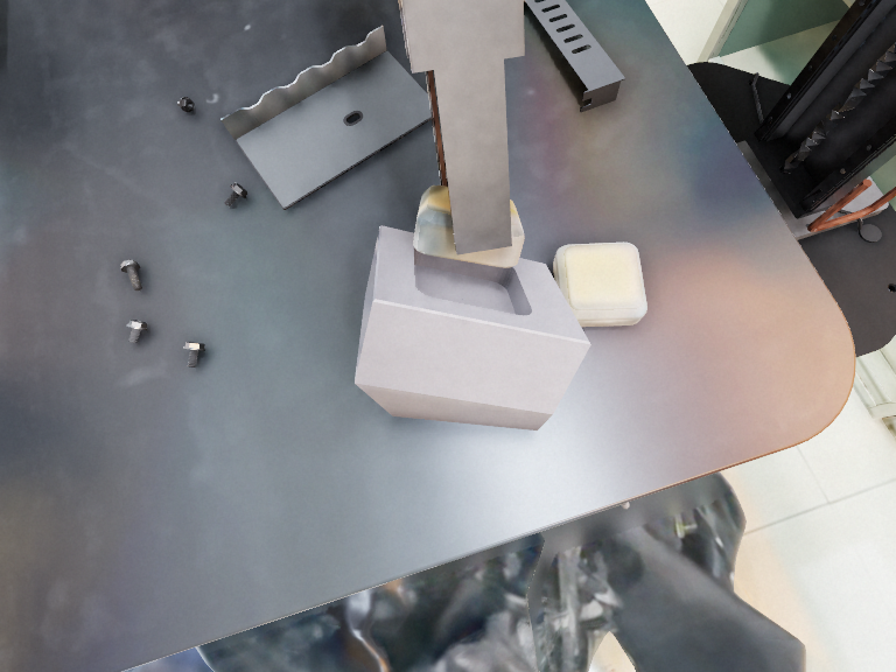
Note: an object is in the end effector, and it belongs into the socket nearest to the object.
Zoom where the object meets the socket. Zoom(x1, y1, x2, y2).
zoom(390, 140, 600, 350)
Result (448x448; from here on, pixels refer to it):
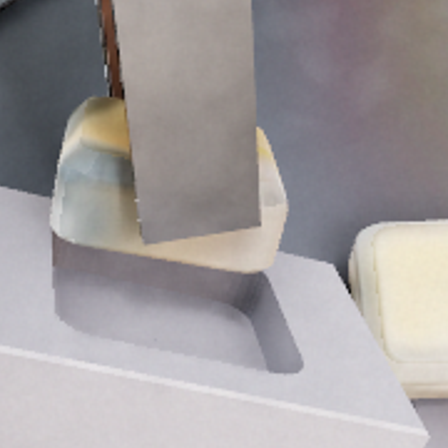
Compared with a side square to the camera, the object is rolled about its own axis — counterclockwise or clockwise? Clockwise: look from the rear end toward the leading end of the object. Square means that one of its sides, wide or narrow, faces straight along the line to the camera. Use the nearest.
Counterclockwise
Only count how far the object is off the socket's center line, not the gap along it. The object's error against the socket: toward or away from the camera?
Away
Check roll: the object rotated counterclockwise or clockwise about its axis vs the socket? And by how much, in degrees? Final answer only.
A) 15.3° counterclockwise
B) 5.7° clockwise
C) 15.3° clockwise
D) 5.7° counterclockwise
B
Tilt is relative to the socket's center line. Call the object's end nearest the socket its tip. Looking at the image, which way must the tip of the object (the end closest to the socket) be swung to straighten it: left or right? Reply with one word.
left
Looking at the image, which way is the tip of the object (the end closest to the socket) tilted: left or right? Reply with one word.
right
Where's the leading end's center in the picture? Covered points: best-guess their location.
x=160, y=217
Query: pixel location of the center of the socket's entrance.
x=171, y=292
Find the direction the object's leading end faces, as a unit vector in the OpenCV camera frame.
[-0.17, 0.82, 0.54]
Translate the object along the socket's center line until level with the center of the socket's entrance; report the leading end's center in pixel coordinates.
x=155, y=234
